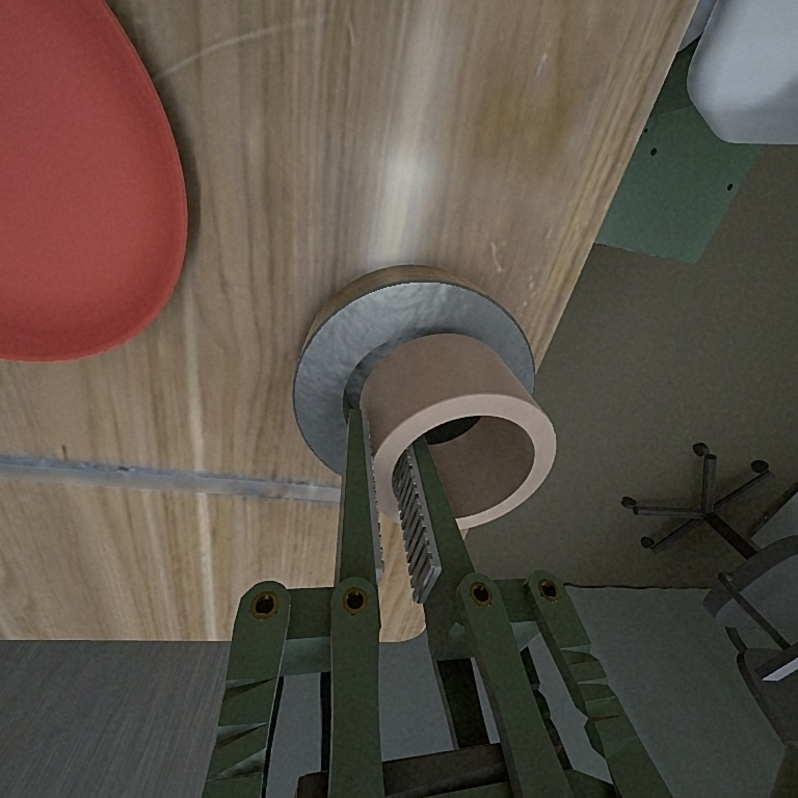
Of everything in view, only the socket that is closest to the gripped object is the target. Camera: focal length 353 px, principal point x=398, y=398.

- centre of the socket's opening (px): x=417, y=404
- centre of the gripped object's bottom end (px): x=435, y=402
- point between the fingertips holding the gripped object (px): x=379, y=436
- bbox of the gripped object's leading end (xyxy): [359, 332, 508, 457]
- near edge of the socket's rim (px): x=394, y=338
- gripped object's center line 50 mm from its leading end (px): x=464, y=473
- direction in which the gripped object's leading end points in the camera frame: [-0.15, -0.57, 0.81]
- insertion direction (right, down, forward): [-0.10, -0.50, 0.86]
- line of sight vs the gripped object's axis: 39°
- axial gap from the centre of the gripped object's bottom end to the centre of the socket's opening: 9.9 mm
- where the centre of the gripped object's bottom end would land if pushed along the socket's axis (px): x=431, y=393
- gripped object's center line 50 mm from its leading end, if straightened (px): x=458, y=465
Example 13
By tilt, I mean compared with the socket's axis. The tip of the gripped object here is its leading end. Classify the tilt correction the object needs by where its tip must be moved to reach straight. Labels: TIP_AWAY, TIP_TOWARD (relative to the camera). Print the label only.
TIP_AWAY
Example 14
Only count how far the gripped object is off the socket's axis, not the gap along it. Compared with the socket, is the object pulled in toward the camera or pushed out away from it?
Pulled in
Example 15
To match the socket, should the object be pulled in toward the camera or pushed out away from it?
Pushed out
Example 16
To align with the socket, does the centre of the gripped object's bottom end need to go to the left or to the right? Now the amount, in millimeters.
left, 9.6 mm
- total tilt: 6°
